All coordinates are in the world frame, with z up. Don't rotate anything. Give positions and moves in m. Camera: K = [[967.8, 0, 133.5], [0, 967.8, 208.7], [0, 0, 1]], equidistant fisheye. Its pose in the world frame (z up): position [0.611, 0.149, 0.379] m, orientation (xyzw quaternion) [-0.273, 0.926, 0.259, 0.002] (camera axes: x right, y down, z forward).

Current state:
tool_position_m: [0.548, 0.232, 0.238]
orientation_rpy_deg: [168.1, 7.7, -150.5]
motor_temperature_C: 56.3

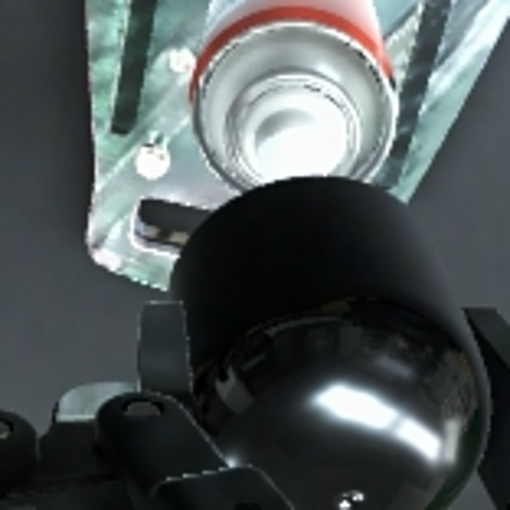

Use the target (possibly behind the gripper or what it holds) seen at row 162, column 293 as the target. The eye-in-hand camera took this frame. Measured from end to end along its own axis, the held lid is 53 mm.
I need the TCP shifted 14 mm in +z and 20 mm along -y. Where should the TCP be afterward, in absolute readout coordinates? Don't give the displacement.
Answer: [0.548, 0.212, 0.252]
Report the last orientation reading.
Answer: [168.1, 7.7, -150.5]
